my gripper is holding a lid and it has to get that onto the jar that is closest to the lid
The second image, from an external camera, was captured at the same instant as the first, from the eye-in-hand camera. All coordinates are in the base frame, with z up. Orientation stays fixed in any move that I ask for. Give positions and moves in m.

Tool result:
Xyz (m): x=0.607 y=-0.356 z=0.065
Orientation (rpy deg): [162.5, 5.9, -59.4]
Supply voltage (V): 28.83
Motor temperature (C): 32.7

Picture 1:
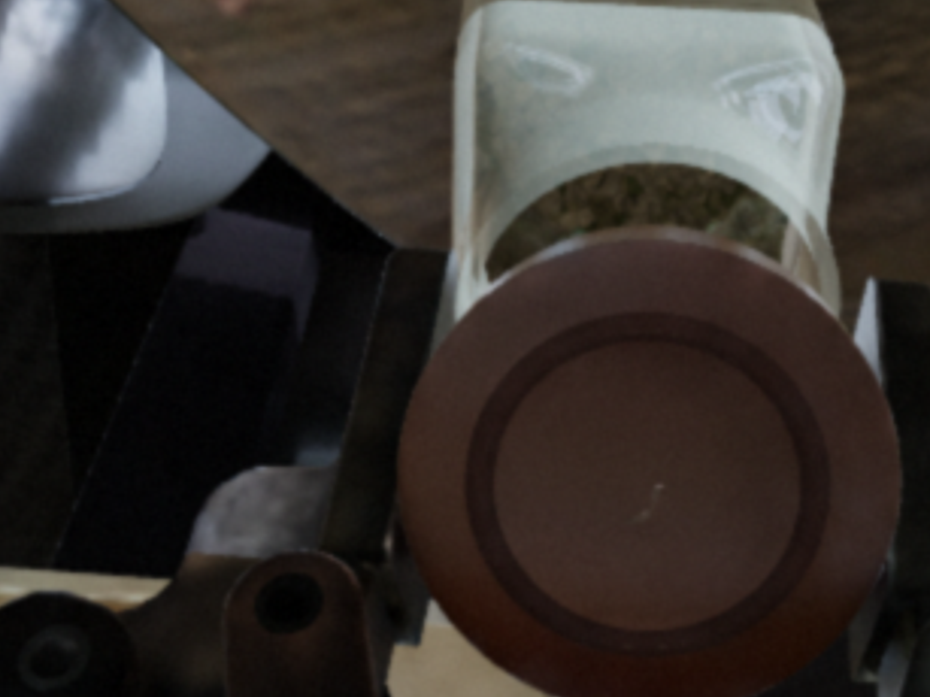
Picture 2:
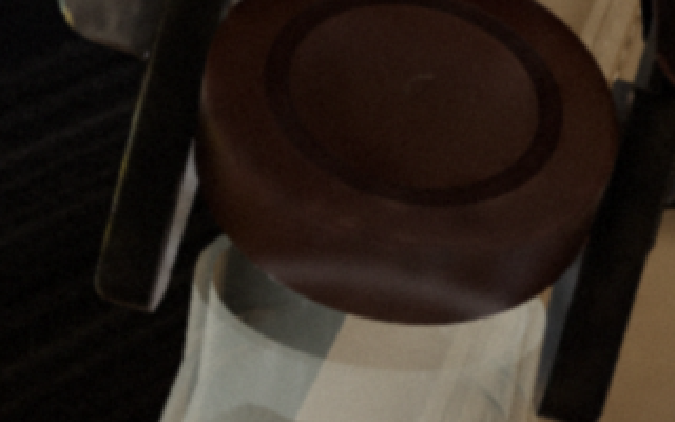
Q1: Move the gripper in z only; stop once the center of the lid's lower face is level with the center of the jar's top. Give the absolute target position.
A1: x=0.607 y=-0.356 z=0.054
